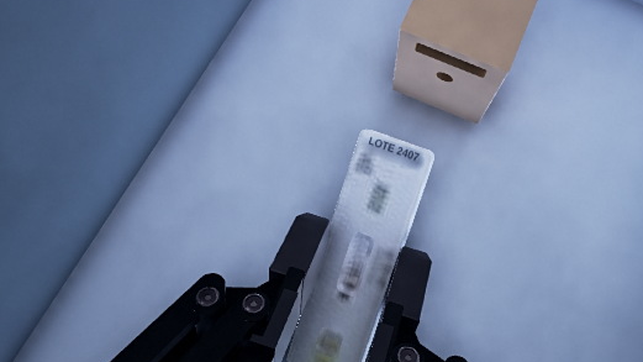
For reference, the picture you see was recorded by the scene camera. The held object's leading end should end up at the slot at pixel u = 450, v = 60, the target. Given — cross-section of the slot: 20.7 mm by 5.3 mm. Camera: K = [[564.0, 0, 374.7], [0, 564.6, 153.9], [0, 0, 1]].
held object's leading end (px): (398, 140)
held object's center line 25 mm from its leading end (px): (368, 230)
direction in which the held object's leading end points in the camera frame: [0.31, -0.94, -0.11]
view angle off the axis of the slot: 63 degrees
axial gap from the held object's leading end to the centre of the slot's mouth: 28 mm
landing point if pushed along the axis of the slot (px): (438, 49)
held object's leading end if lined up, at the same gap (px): (411, 149)
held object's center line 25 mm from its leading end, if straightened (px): (359, 228)
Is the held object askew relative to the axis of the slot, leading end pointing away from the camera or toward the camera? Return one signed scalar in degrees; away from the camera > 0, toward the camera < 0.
-22
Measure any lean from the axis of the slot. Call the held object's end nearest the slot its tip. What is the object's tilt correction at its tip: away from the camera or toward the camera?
The tip needs 22° away from the camera.
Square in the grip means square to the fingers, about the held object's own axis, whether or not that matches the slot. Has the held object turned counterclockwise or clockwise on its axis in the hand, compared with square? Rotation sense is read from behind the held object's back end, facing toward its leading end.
counterclockwise
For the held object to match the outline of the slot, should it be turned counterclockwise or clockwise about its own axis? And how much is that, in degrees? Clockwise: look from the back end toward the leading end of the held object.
clockwise, 10 degrees
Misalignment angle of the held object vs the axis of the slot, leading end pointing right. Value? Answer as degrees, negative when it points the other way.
-5
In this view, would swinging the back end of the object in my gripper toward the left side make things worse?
No
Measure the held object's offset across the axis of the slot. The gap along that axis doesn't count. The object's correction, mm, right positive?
4 mm
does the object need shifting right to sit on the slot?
yes
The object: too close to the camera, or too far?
Too close
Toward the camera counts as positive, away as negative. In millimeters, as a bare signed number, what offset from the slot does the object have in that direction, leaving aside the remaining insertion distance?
3
